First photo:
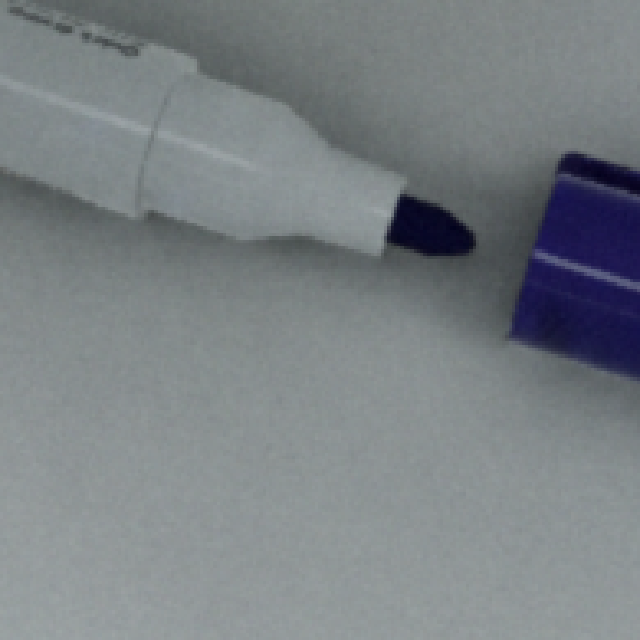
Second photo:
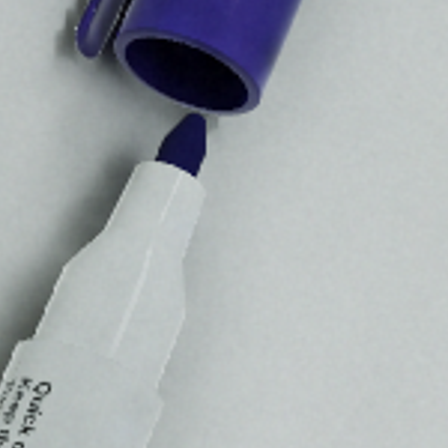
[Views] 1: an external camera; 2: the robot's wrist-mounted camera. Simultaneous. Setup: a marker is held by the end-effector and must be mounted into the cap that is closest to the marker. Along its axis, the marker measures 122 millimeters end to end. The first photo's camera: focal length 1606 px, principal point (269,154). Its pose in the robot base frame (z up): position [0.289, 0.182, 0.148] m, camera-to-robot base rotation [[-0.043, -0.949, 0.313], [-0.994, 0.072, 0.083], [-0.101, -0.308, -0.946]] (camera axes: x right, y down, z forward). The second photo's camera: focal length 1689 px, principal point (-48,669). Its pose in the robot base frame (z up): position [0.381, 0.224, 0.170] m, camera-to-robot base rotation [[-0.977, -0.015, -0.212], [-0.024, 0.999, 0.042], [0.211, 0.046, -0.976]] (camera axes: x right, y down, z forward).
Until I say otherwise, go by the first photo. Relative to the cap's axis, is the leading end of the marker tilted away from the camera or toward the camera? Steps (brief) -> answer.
Leading end at (475,246)
30 mm back along its center line: (151,133)
If it were straight, that would be at (154,144)
The difference has a component of 7.4 px toward the camera
At about 3.02 px/mm, that's 7.4 / 3.02 = 2.5 mm
Its back end leans asin(2.5 / 30) = 5° that way, so its leading end points away from the camera
Answer: Away

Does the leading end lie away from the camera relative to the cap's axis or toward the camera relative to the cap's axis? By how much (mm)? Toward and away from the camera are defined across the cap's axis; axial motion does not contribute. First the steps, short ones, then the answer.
The first photo: leading end at (475,246), cap at (532,256)
The second photo: leading end at (198,114), cap at (186,74)
Let g be the gap along the axis, d the offset away from the first photo's camera, and s the offset downward in the first photo
s ≈ 0.6 mm
In the first photo it looks 4.8 mm out along the axis: 1.0 g - 0.03 d = 4.8
In the second photo it looks 2.6 mm across the axis (right is positive): -0.44 d + 0.9 s = 2.6
Solving: g = 4.7 mm, d = -4.7 mm
Answer: Toward, 4.7 mm
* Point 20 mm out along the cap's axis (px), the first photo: (318,189)
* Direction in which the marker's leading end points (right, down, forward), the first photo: [0.94, 0.32, -0.12]
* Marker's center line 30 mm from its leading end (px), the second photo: (82,392)
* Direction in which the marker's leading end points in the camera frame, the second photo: [0.38, -0.92, 0.13]
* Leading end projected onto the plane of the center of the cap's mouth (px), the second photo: (217,70)
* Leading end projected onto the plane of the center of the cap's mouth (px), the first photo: (528,262)
